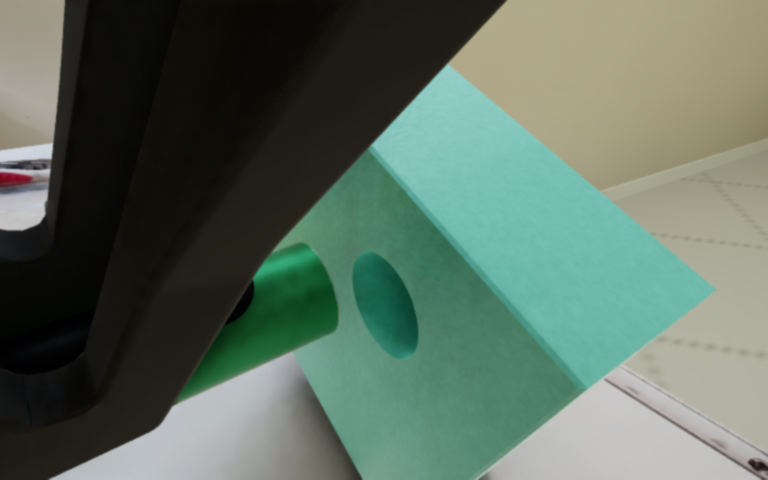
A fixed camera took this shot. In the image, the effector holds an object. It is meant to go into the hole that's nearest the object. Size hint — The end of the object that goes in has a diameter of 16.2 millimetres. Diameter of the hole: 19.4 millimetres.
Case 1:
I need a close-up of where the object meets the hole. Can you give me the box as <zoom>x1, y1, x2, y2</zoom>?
<zoom>210, 70, 540, 400</zoom>
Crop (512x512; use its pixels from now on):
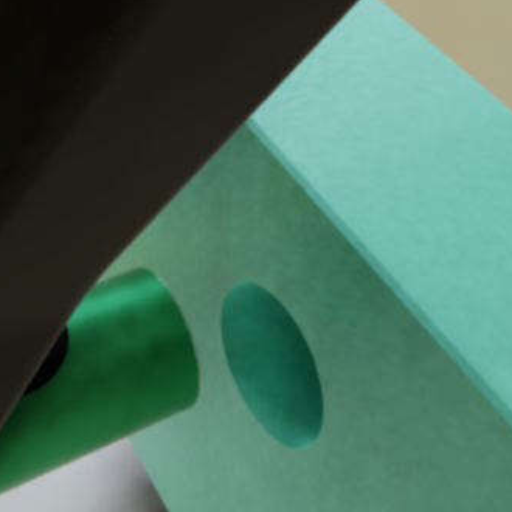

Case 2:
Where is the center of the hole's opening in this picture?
(267, 365)

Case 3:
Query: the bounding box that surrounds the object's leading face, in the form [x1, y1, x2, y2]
[132, 264, 206, 406]

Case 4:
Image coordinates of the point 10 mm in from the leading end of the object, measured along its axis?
(78, 370)

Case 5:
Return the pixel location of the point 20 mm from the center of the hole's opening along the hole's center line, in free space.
(98, 440)

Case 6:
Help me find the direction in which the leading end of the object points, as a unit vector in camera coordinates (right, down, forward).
[0.81, -0.29, 0.51]

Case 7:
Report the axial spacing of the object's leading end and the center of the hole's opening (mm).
8.9

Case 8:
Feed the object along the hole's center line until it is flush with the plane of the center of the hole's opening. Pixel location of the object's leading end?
(236, 309)

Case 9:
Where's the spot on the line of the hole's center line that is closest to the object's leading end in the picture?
(198, 396)

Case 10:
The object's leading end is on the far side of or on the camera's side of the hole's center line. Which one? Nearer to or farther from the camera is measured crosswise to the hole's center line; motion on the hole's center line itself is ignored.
Far side

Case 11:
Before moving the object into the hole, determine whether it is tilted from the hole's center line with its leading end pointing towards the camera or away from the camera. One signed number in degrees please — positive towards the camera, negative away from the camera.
0

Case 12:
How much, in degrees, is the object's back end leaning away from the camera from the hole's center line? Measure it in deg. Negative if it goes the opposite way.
0

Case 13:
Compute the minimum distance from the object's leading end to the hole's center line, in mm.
7.4
